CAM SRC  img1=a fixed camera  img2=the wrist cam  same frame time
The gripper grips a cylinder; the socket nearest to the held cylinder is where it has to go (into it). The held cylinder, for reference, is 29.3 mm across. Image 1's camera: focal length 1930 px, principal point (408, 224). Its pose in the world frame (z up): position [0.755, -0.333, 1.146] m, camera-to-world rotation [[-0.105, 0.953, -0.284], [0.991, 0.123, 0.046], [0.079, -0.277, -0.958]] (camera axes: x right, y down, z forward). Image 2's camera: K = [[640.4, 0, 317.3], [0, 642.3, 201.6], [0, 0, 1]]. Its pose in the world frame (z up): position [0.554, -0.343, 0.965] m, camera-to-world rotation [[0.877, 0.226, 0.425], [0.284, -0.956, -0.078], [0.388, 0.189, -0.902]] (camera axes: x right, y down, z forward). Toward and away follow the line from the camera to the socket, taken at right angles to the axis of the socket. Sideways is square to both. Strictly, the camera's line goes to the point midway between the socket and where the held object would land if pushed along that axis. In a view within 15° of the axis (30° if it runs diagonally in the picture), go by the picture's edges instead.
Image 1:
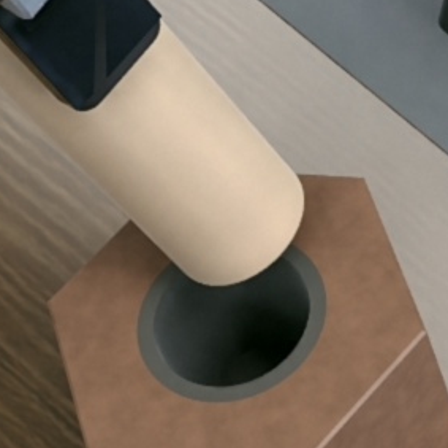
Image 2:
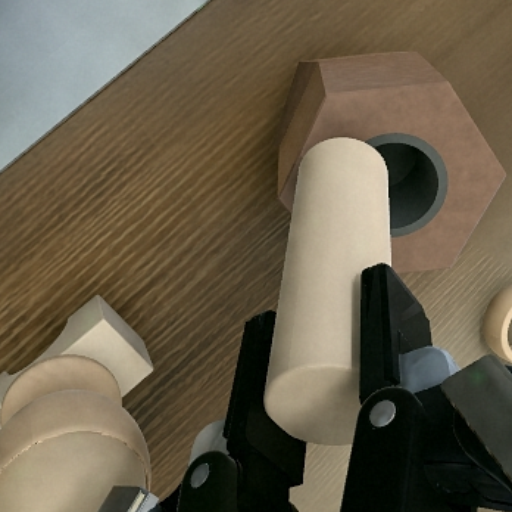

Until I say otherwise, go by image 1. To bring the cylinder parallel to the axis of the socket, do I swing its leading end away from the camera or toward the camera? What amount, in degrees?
9° away

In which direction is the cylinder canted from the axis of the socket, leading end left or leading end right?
Right

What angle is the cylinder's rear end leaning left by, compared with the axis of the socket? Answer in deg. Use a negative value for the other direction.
+13

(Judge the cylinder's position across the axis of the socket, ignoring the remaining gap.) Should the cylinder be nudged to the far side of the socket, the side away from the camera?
No
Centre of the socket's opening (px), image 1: (231, 315)
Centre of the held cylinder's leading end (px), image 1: (241, 224)
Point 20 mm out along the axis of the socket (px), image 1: (203, 261)
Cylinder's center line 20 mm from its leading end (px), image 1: (189, 168)
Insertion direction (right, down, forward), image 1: [0.19, 0.54, 0.82]
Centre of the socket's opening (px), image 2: (392, 187)
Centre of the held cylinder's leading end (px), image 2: (343, 174)
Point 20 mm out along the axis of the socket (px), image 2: (401, 210)
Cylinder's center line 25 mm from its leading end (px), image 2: (340, 222)
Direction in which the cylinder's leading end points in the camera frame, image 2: [0.06, -0.60, 0.79]
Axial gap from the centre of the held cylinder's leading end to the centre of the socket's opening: 4 mm
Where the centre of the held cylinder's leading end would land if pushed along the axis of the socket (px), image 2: (342, 170)
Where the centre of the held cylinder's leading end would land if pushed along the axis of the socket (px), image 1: (246, 235)

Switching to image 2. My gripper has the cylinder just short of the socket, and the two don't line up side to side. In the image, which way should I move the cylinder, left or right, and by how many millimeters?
Right, 14 mm

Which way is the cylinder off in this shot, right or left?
It's off to the left.

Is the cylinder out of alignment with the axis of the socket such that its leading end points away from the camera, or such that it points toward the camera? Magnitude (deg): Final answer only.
12° toward

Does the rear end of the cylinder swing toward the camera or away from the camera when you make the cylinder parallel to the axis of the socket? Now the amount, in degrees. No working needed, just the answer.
12° toward
